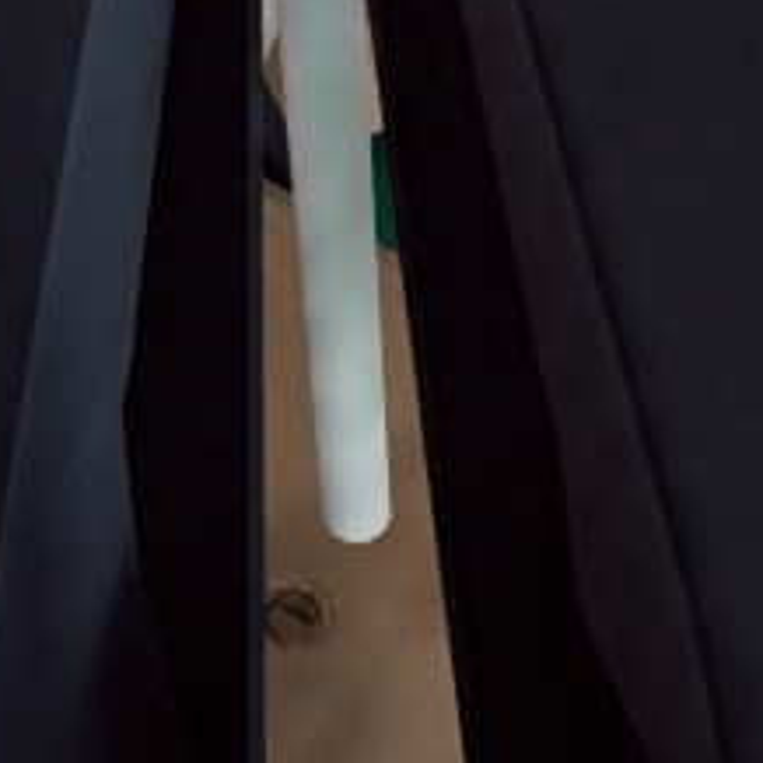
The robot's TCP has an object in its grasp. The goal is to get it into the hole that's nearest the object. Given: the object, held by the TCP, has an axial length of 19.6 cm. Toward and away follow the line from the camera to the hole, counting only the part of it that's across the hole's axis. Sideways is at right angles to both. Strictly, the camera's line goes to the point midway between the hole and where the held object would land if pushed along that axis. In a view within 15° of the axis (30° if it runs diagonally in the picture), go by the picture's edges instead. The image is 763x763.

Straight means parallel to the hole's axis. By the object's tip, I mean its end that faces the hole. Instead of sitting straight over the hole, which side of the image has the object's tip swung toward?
Right

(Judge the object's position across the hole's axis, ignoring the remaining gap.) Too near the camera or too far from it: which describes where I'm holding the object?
Too near the camera.

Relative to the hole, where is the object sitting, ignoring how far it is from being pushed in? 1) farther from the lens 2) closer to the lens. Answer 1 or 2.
2
